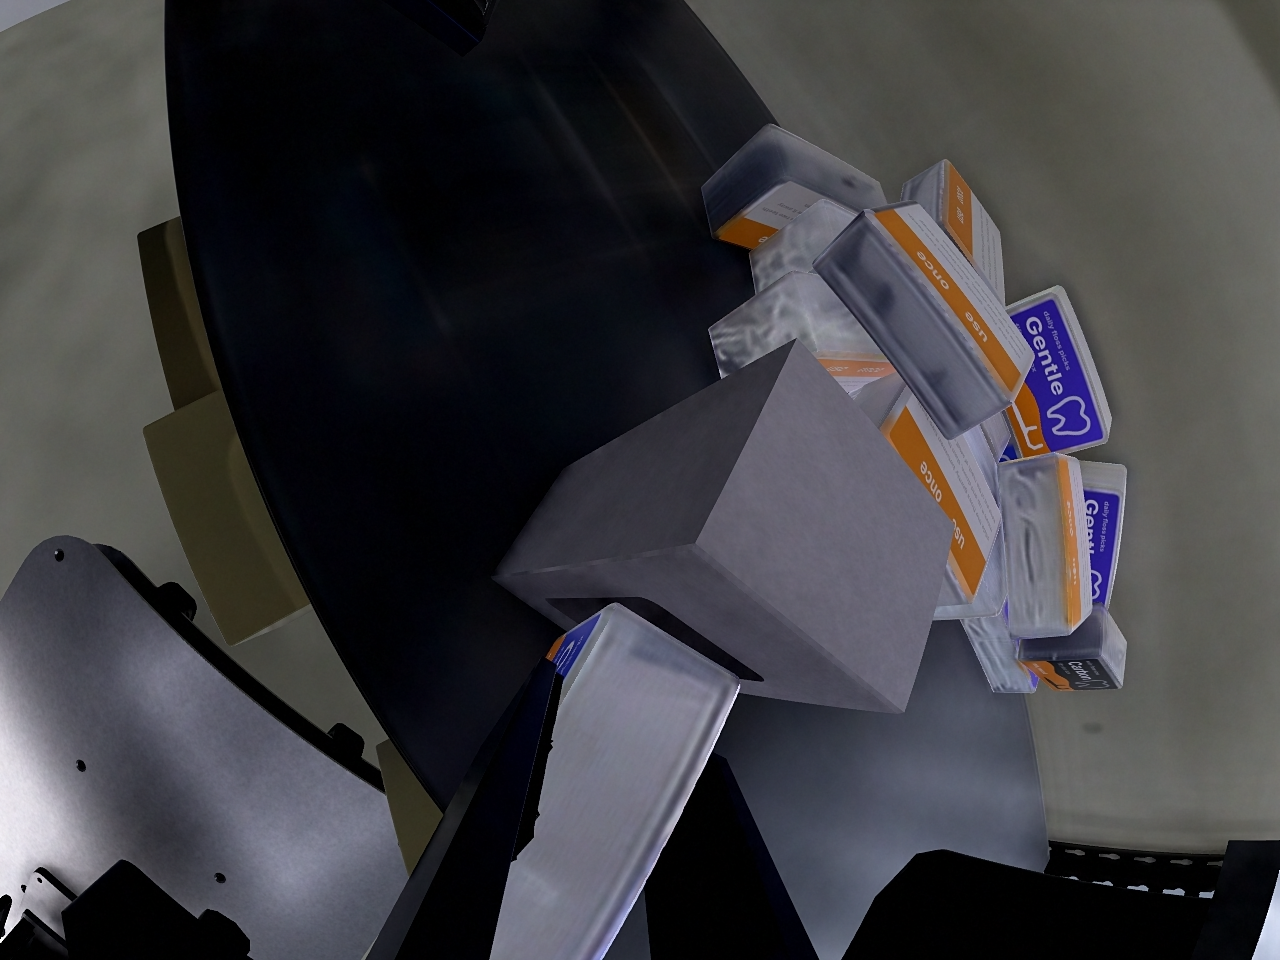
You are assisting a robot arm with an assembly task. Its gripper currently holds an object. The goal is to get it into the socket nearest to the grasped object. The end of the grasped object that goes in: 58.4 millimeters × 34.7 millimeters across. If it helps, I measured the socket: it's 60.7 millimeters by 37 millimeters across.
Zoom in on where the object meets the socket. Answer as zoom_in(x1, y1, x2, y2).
zoom_in(380, 420, 920, 960)
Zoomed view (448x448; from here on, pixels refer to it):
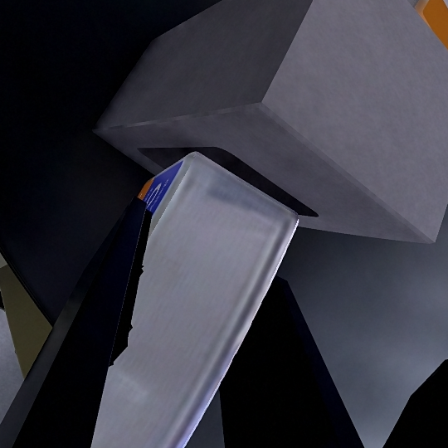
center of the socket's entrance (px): [216, 180]
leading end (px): [215, 191]
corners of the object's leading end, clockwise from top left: [152, 175], [196, 146], [301, 209], [229, 221]
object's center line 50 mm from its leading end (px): [136, 335]
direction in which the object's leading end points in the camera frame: [0.45, -0.74, 0.50]
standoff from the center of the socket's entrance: 3 mm
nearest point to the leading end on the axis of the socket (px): [212, 187]
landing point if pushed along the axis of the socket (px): [219, 184]
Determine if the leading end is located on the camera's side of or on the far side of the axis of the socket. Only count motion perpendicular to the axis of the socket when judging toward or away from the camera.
far side
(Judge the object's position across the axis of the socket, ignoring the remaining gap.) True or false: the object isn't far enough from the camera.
False
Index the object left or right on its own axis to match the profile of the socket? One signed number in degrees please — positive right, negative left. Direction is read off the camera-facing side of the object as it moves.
14
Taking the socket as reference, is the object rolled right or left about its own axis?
left
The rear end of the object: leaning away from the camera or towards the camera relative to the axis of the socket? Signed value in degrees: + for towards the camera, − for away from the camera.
4
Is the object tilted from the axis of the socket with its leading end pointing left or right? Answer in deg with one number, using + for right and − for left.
-1
